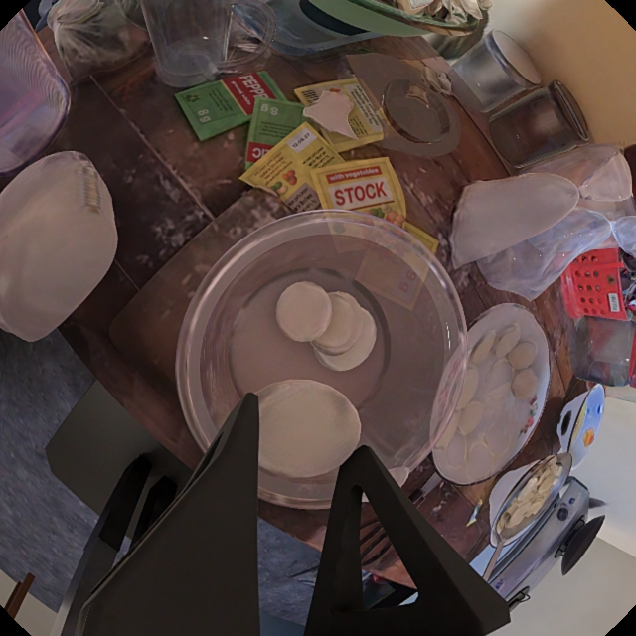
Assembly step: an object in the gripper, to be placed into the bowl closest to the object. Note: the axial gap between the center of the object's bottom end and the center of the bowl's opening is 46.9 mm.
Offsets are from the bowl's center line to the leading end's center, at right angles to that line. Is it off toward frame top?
No
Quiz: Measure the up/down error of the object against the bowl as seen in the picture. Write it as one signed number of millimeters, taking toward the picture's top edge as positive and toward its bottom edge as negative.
-5.5 mm
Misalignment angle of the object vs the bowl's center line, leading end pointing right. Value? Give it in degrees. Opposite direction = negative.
+1
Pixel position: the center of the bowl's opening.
(347, 375)
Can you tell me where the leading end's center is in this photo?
(299, 428)
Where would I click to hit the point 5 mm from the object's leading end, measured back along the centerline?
(302, 434)
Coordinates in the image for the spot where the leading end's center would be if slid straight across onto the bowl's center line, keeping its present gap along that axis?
(391, 403)
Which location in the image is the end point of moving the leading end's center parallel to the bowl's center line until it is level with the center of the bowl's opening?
(279, 390)
